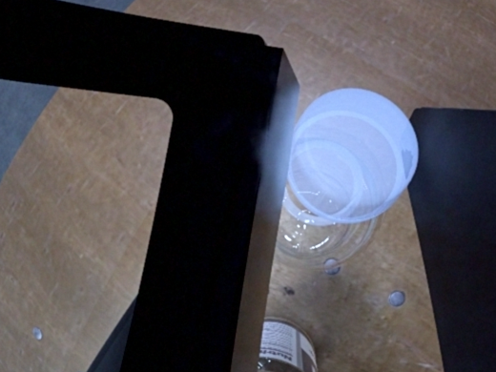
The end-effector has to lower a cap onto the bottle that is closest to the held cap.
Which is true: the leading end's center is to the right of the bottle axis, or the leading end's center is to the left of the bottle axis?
Right
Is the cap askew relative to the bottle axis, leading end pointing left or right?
Left
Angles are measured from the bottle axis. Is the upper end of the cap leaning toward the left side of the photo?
No
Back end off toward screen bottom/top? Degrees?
Toward screen top, 5°
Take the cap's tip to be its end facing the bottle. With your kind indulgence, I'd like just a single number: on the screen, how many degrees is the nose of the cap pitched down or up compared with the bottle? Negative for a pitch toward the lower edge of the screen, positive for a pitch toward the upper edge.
-5°
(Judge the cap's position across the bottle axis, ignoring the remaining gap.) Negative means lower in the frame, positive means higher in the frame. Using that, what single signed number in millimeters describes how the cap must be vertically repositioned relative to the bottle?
+2.3 mm
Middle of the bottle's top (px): (320, 181)
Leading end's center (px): (345, 163)
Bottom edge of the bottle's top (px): (320, 226)
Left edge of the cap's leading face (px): (285, 160)
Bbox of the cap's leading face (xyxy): [285, 110, 402, 223]
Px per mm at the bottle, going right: 3.0
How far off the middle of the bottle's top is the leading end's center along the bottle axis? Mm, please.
Unclear from nearly end-on: about 27 to 39 mm. A look from the side would settle it.
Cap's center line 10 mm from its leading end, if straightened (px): (353, 152)
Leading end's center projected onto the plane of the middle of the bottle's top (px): (330, 188)
